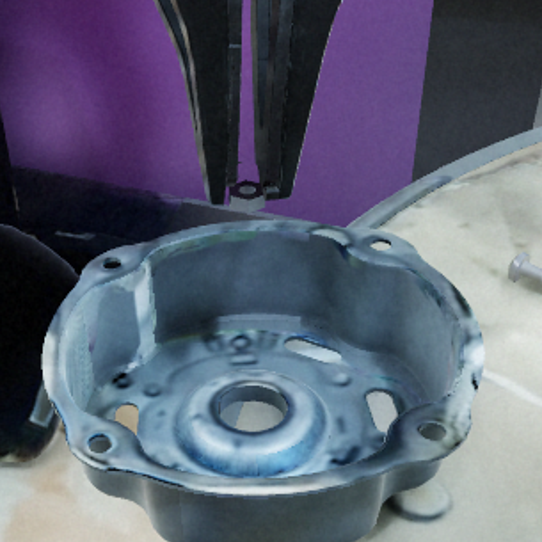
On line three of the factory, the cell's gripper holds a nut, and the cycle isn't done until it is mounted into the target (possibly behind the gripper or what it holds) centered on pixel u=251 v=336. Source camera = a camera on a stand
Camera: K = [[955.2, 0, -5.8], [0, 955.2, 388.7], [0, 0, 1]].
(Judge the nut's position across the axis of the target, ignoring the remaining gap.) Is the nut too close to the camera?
No.
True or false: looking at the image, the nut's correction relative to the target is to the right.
True
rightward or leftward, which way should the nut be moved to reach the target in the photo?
rightward
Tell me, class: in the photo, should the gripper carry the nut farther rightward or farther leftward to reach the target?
It should carry it farther rightward.
